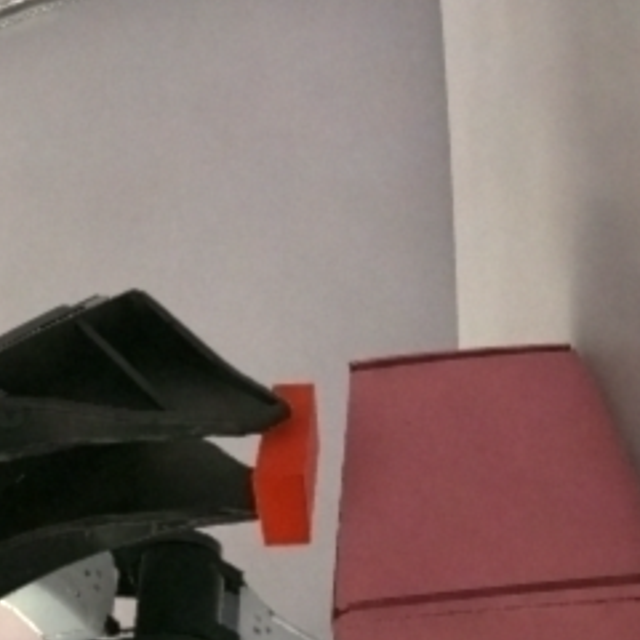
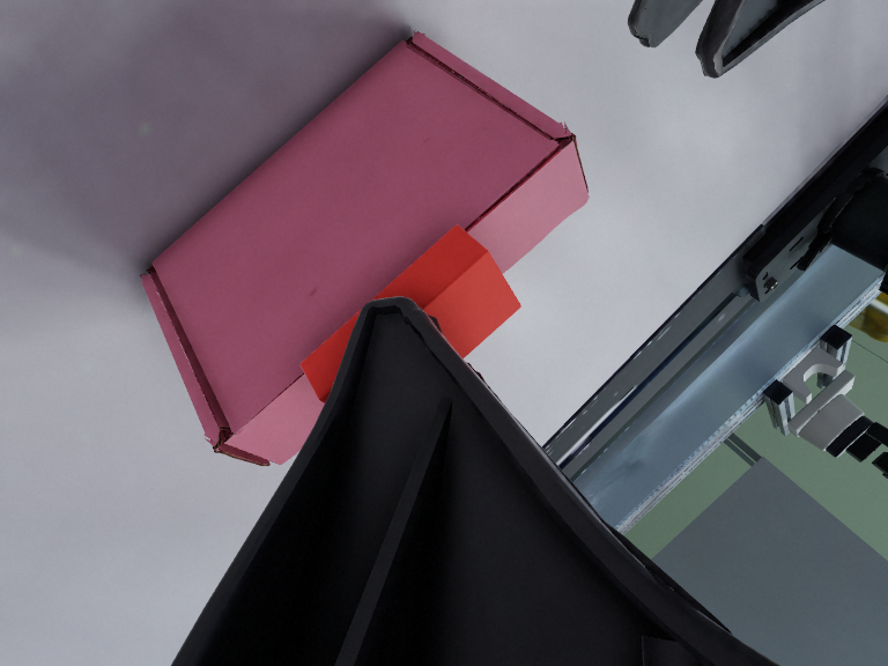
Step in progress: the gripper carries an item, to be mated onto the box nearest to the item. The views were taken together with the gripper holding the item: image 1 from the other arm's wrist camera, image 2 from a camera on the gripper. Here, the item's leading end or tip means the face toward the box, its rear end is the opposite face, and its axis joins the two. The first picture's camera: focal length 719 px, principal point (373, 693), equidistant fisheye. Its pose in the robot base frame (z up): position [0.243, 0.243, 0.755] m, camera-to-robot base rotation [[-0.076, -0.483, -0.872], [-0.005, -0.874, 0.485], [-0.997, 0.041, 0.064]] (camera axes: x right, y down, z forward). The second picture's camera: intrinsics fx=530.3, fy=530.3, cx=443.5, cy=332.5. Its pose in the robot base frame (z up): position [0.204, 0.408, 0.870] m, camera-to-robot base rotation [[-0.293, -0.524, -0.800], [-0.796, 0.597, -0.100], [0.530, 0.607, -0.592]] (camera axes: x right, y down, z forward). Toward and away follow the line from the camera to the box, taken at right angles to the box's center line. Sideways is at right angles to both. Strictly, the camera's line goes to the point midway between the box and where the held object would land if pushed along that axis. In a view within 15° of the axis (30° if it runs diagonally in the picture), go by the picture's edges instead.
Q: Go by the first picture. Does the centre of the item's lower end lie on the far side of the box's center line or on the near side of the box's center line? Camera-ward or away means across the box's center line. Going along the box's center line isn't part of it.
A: Near side
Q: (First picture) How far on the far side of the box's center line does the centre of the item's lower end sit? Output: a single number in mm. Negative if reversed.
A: -4.2
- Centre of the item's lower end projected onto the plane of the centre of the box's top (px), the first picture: (342, 456)
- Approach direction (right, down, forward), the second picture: [-0.53, -0.61, 0.59]
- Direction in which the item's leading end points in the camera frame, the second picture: [-0.51, -0.57, 0.64]
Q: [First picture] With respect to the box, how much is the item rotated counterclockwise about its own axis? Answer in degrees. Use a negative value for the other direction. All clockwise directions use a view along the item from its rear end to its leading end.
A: -0.1
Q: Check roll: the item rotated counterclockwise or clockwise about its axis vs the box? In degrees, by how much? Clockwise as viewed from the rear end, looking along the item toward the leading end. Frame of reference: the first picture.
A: Clockwise, 0.1°
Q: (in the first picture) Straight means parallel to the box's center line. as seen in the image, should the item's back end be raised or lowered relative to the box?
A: it should be lowered.
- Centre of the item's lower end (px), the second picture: (402, 319)
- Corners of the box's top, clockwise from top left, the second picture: (220, 445), (574, 133), (591, 196), (282, 468)
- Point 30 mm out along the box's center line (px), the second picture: (478, 382)
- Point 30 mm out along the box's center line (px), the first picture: (247, 505)
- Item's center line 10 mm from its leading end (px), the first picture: (278, 460)
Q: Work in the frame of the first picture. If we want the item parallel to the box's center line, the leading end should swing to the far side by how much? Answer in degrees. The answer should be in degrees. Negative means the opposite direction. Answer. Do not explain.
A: -2.3
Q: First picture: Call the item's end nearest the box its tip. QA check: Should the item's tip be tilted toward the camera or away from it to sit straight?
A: The tip should be tilted 2.3° toward the camera.
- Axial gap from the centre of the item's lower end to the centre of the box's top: 8.7 mm
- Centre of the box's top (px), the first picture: (346, 498)
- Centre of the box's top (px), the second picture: (418, 312)
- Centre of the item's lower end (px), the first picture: (312, 458)
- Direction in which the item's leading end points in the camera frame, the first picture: [1.00, -0.01, -0.01]
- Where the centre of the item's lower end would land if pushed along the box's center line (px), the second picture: (386, 299)
